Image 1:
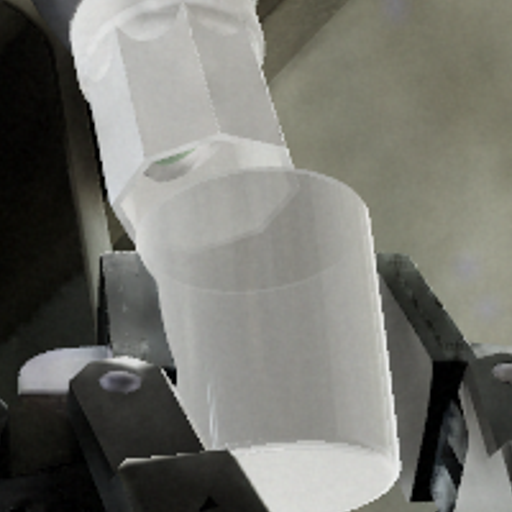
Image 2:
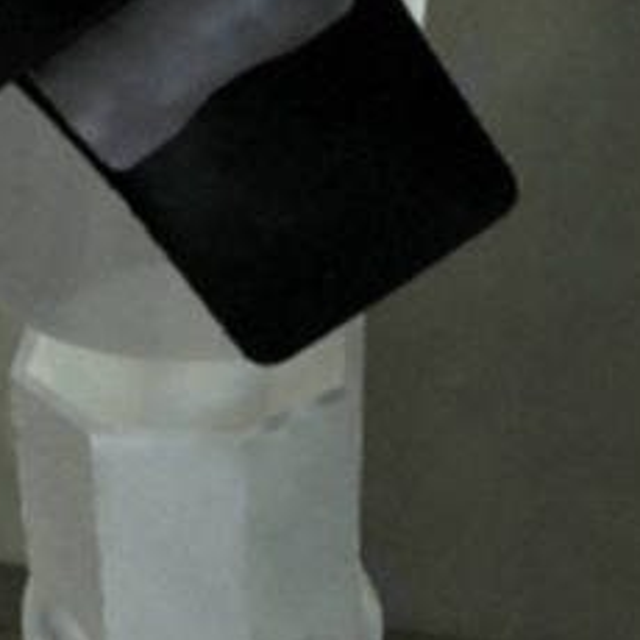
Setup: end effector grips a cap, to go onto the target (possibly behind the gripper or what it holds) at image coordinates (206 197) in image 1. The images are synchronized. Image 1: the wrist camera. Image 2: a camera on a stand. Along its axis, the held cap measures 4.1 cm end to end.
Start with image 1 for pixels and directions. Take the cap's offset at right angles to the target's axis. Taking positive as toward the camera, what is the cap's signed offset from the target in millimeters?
-2.1 mm
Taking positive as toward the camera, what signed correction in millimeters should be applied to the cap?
+2.1 mm
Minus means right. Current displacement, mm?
-5.3 mm
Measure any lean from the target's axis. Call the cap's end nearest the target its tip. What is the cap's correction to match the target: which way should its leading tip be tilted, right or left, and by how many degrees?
Left, 7 degrees
